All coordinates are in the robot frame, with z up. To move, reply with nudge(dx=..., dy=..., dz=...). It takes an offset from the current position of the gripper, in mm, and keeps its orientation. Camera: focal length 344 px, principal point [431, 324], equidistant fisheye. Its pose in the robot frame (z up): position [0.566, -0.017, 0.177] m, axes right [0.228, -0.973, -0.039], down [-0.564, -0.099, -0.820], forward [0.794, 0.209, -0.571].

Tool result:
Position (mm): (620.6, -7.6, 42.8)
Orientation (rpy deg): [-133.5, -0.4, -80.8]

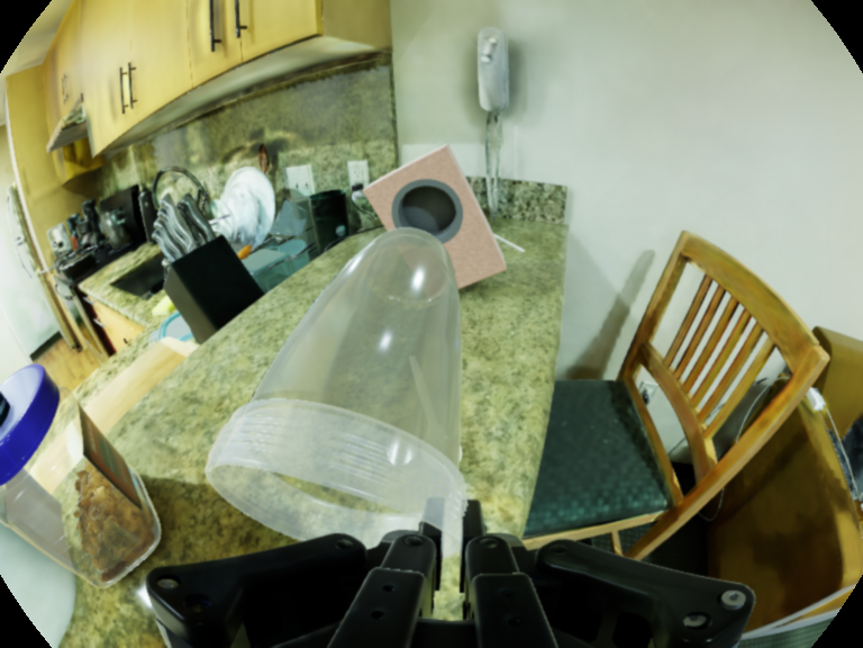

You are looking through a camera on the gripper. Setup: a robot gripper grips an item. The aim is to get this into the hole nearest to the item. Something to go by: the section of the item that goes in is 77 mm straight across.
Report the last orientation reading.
[-133.5, -0.4, -80.8]
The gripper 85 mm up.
nudge(dx=0.0, dy=0.0, dz=85.0)
